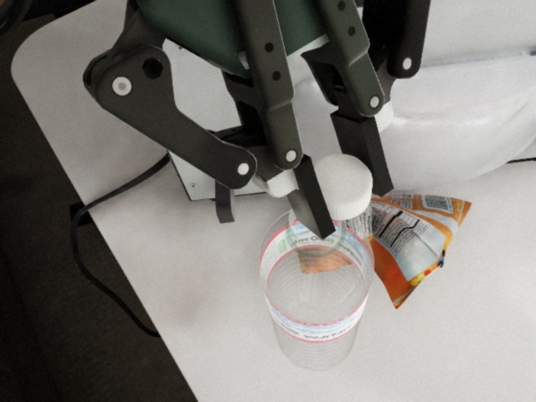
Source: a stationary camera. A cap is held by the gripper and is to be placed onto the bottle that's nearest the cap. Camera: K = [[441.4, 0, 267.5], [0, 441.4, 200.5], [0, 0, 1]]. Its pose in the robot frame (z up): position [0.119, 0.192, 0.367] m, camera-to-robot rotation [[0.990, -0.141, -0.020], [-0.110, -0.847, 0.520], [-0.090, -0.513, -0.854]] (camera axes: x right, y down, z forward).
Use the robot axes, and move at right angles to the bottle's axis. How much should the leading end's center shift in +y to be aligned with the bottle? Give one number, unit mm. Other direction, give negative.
-7.3
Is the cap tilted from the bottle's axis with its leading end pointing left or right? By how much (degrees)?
0.7 degrees right
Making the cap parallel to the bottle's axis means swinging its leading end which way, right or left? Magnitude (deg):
0.7 degrees left
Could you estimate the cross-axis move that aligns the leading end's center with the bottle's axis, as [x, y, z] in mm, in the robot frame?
[-11.8, -7.3, 0.0]
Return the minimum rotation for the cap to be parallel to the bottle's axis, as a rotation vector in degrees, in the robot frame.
[0, 1, 0]
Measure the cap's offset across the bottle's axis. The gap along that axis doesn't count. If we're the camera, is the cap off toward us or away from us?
away from us
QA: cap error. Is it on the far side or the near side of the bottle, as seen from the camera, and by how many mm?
Far side, 9.7 mm
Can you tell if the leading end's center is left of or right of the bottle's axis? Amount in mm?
9.9 mm right
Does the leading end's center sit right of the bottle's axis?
Yes
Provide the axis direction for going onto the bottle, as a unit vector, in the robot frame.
[0.00, 0.00, -1.00]
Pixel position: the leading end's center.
(339, 192)
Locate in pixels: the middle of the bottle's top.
(315, 229)
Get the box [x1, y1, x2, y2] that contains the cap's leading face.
[307, 166, 371, 220]
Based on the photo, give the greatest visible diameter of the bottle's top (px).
61
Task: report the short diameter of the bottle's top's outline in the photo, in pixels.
54
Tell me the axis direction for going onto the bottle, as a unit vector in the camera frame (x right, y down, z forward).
[0.09, 0.51, 0.85]
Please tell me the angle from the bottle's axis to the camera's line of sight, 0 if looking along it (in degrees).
27.2
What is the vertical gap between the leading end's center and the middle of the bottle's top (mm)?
17.9
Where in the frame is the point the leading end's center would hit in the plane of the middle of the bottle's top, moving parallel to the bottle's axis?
(337, 212)
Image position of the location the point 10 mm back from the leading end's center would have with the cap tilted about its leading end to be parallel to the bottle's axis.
(340, 179)
